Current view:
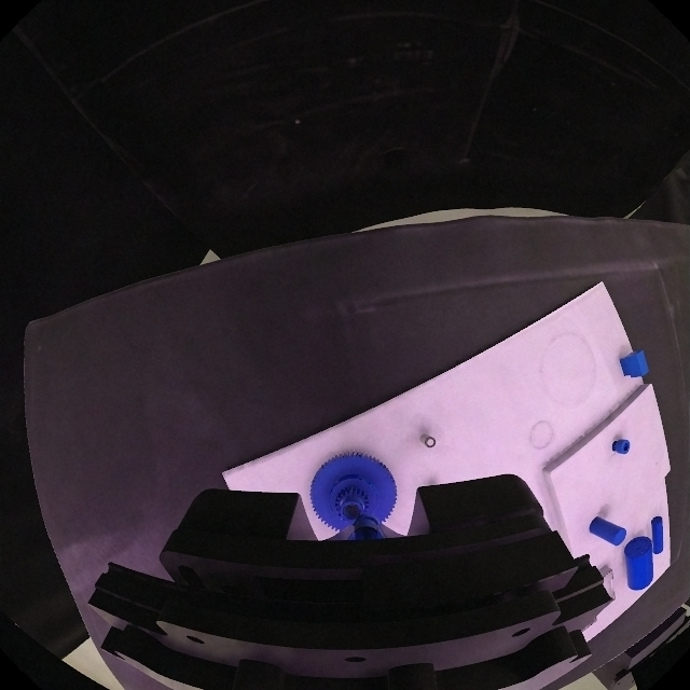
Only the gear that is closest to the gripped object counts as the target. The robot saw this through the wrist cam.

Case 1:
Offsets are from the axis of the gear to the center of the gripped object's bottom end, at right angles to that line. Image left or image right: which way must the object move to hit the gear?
Image left
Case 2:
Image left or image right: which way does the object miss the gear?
Image right
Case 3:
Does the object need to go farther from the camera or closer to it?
Farther from the camera, by 1.8 mm.
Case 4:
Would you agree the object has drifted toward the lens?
Yes
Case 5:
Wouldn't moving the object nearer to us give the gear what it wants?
No
